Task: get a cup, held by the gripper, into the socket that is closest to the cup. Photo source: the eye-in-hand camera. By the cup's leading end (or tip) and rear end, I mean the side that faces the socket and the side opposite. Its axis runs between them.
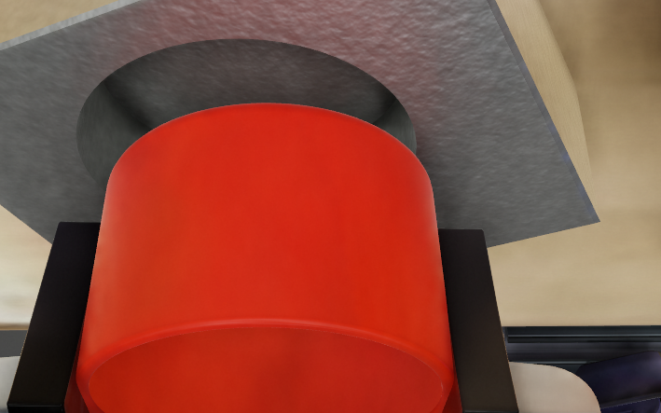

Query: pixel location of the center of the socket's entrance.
[247, 153]
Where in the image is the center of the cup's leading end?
[271, 188]
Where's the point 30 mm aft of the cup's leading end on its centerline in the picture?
[267, 367]
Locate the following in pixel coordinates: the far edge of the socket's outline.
[244, 241]
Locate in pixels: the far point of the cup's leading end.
[266, 261]
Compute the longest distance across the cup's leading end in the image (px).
313 px
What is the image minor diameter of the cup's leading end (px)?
166 px
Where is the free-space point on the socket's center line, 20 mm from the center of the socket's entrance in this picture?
[241, 263]
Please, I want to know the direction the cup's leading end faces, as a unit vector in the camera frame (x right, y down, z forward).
[-0.01, -0.83, 0.55]
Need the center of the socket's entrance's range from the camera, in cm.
16.4 cm
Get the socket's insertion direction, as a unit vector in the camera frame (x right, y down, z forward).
[0.00, -0.81, 0.59]
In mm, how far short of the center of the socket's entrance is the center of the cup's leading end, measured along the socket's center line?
4 mm
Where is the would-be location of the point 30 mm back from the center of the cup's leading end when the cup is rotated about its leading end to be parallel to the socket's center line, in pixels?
[264, 363]
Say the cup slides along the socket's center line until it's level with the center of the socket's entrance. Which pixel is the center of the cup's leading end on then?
[271, 170]
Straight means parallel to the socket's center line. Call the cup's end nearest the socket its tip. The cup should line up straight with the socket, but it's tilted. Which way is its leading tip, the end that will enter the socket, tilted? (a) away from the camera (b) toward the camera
b
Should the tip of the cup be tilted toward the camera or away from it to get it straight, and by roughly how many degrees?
Away from the camera, 2.6°
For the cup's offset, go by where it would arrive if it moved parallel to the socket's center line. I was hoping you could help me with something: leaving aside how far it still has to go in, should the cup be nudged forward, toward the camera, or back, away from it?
forward
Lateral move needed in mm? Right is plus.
-4 mm
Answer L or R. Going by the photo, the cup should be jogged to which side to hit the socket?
L
